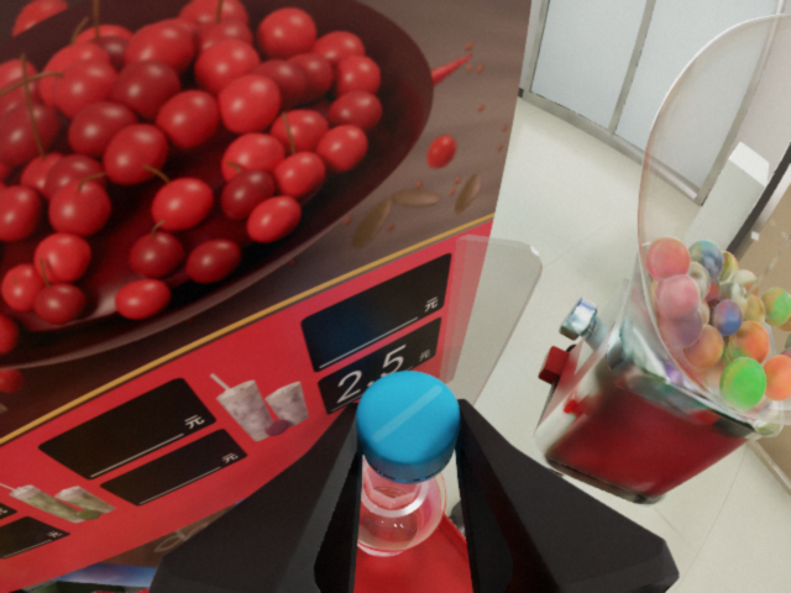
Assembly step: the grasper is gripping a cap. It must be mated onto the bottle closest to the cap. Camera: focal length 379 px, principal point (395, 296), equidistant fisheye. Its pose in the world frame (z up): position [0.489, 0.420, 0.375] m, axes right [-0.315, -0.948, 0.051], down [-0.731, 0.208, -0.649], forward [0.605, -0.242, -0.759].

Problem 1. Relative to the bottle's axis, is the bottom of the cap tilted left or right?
Right
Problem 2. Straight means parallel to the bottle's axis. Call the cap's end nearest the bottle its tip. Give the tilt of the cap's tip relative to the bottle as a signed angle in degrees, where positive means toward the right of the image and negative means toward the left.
+5°
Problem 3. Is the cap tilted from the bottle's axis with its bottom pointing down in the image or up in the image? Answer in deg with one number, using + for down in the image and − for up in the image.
2
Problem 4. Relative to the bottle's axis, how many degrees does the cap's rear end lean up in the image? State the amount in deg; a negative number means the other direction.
2
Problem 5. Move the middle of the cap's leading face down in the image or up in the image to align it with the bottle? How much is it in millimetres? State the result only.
Down, 2.9 mm
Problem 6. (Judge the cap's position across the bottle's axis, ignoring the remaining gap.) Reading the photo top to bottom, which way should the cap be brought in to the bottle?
Toward the bottom
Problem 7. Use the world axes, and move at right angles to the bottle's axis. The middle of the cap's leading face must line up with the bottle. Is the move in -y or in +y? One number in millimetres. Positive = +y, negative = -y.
3.5
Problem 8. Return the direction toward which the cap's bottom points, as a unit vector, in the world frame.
[-0.06, -0.06, -1.00]
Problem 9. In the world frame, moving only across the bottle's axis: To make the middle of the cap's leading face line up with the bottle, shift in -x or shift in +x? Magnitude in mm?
-x, 1.9 mm
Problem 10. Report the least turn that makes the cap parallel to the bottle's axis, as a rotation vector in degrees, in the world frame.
[4, -3, 0]
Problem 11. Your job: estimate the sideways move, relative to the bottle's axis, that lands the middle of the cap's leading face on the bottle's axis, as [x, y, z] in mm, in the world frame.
[-1.9, 3.5, 0.0]
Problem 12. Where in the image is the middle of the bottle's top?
(394, 472)
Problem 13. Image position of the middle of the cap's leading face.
(408, 439)
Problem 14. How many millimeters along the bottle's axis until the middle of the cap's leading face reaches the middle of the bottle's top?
Can't tell exactly from nearly end-on: probably 22 to 38 mm. A side view would help.
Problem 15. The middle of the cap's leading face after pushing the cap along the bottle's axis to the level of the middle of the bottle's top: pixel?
(401, 465)
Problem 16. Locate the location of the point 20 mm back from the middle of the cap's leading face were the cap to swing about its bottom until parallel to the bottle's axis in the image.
(414, 416)
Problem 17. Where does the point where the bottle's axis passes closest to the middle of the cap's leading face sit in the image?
(399, 448)
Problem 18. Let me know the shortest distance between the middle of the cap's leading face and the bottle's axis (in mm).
4.0 mm
